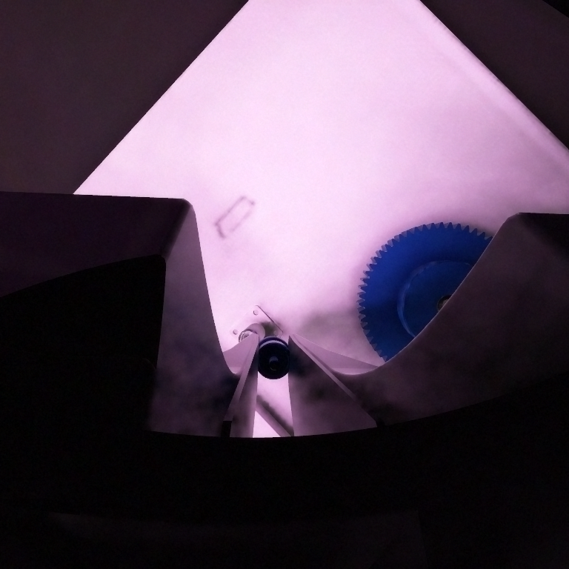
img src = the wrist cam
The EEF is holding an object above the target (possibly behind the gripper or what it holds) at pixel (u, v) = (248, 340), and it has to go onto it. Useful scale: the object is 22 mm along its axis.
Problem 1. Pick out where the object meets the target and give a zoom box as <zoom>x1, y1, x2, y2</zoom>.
<zoom>220, 290, 350, 420</zoom>
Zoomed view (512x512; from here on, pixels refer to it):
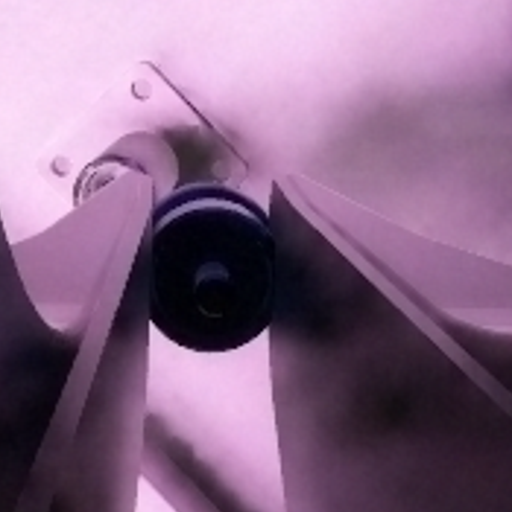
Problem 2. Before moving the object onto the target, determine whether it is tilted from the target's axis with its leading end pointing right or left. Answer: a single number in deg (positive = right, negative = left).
-10
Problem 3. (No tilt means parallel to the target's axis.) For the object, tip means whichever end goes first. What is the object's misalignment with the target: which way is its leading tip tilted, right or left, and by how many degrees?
Left, 10 degrees
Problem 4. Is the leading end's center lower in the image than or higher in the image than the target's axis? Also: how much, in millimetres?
4.3 mm lower
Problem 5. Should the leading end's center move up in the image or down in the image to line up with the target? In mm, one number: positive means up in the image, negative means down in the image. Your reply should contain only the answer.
+4.3
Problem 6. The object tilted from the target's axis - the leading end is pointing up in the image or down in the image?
down
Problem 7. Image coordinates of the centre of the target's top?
(113, 197)
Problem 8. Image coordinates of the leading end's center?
(206, 252)
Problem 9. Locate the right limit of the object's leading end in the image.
(277, 252)
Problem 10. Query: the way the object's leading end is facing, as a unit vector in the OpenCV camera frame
[-0.07, 0.02, 1.00]
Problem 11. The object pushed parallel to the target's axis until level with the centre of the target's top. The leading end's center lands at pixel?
(211, 242)
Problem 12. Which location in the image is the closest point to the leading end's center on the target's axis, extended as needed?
(104, 206)
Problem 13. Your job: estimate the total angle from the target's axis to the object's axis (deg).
11
